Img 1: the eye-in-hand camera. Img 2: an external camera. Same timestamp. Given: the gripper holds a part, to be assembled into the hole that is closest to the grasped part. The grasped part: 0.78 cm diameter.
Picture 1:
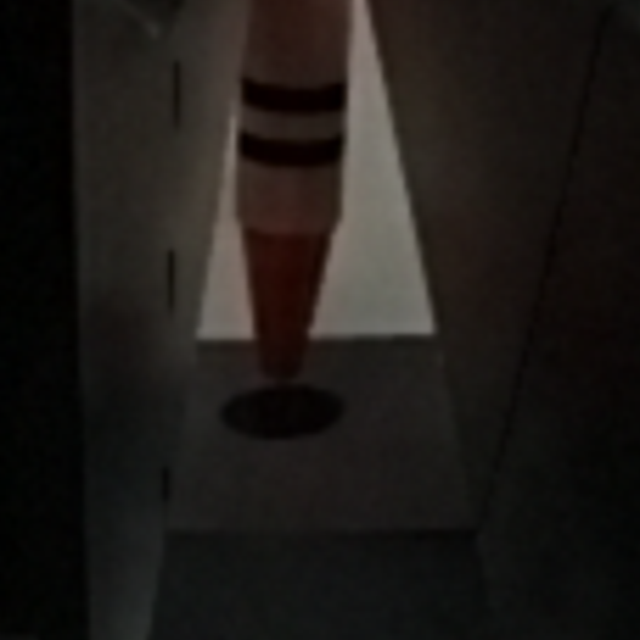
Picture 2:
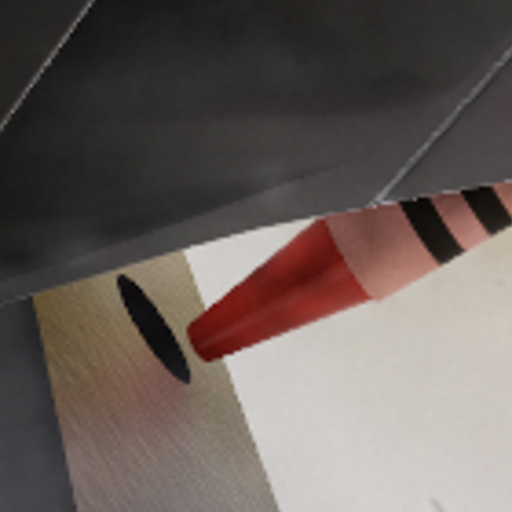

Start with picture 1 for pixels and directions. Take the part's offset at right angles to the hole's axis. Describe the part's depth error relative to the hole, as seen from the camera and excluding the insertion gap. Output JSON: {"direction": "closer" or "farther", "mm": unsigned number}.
{"direction": "farther", "mm": 4}
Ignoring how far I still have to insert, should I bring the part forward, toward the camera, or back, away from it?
I should bring it forward.
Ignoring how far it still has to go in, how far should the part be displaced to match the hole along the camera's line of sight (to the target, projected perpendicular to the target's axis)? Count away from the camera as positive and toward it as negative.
-4 mm
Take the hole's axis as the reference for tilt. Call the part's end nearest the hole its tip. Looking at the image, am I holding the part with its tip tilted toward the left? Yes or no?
Yes
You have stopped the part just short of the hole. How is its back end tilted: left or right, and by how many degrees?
Right, 5°
